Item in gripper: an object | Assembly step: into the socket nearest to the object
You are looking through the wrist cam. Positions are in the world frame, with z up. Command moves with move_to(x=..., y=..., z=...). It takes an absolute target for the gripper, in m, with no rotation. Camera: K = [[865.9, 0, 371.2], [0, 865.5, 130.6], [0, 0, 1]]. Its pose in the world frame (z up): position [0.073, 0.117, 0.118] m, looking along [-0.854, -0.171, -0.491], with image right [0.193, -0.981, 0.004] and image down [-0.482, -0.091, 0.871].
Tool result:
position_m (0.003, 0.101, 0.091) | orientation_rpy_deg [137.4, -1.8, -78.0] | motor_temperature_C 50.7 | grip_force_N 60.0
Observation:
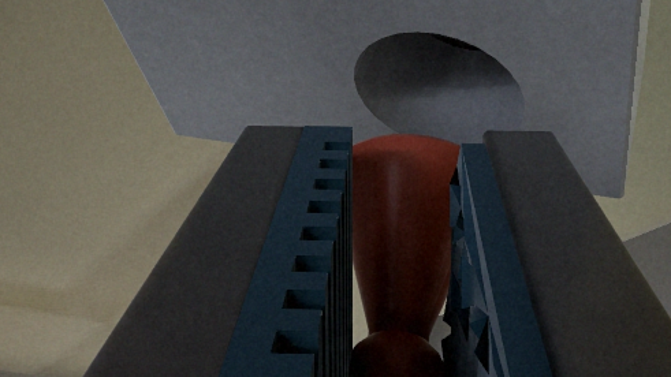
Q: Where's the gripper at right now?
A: (0.003, 0.101, 0.091)
